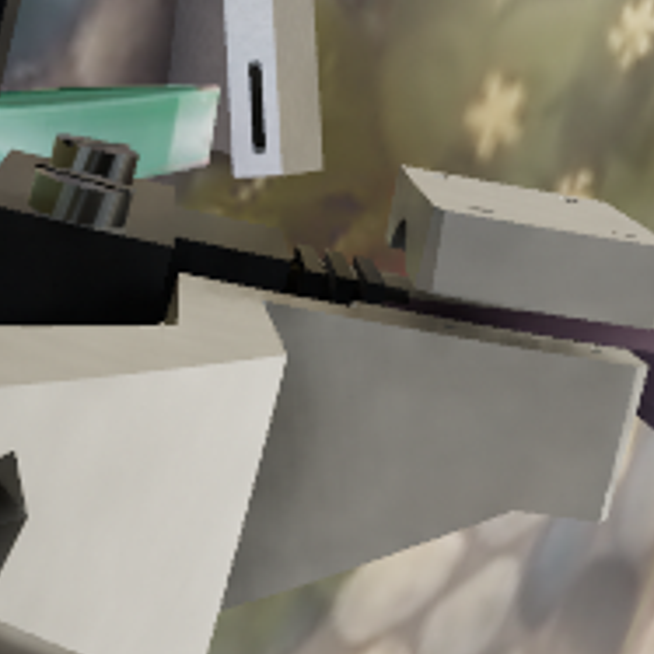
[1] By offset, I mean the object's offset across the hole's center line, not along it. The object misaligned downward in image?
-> Yes
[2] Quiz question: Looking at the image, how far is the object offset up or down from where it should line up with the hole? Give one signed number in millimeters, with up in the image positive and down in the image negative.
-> -3.1 mm
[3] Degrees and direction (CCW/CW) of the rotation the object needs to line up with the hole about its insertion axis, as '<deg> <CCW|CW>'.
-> 14 CCW
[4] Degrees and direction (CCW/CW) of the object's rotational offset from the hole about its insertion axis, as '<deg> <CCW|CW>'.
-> 14 CW
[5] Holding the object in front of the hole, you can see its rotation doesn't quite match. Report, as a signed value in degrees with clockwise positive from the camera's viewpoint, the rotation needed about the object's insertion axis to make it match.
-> -14 degrees
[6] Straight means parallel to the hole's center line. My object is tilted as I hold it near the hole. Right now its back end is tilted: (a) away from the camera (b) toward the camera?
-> a
